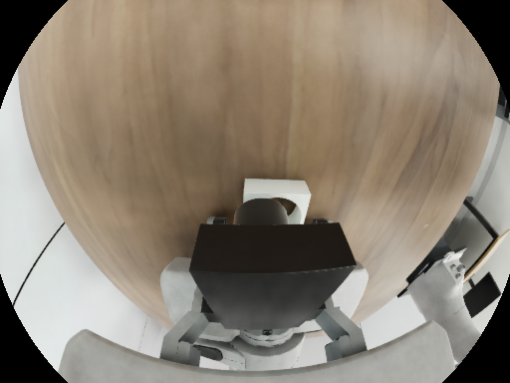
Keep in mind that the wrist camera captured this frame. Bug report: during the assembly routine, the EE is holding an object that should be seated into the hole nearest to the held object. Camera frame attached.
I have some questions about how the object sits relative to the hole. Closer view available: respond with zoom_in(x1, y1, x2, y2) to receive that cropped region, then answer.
zoom_in(140, 130, 380, 370)
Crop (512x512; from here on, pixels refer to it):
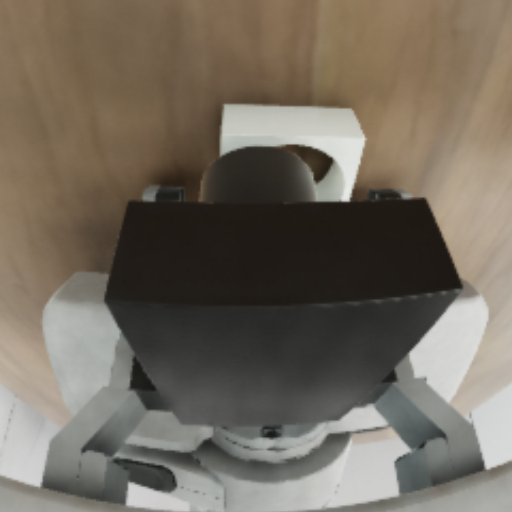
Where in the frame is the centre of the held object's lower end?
[257, 188]
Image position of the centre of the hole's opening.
[287, 191]
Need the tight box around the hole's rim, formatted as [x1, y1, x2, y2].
[230, 144, 344, 229]
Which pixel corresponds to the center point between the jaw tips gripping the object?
[261, 341]
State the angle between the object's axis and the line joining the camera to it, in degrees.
45°
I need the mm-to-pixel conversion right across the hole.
2.8
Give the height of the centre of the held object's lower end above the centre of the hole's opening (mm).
10 mm
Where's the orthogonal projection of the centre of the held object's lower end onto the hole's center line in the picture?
[290, 210]
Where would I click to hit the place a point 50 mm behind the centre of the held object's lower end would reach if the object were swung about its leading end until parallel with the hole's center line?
[263, 330]
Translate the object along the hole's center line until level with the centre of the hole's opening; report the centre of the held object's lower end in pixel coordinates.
[256, 169]
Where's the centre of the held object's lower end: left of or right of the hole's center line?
left
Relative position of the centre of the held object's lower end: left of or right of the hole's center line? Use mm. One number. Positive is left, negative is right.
+10
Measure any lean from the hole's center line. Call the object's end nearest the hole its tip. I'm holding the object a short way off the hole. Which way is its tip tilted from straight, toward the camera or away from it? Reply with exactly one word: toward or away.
toward
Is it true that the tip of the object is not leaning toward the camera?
No
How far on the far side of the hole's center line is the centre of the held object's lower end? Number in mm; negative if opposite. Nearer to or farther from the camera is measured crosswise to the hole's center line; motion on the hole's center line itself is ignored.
-11
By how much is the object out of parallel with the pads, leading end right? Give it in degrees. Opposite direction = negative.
0
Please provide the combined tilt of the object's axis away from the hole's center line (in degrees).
3°
